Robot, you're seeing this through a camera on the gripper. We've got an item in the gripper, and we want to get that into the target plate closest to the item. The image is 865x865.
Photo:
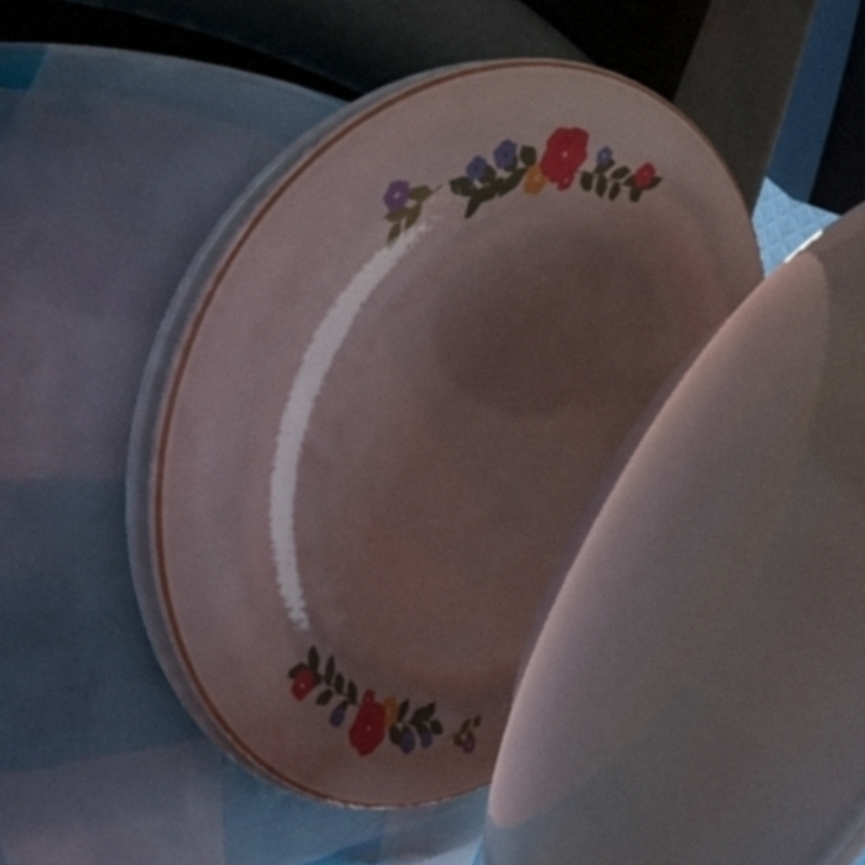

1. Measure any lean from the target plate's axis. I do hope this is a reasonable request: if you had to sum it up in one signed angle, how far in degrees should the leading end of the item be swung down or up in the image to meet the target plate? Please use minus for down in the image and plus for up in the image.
-3.7°
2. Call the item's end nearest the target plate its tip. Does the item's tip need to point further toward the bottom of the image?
Yes
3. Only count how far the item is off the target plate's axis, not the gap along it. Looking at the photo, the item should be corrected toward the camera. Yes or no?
Yes
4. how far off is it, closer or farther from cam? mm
farther, 1 mm
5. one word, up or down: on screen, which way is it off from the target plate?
up
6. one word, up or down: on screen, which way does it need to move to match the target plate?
down
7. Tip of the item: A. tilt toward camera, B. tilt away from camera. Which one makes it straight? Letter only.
B
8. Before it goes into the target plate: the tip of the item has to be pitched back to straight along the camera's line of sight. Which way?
Away from the lens
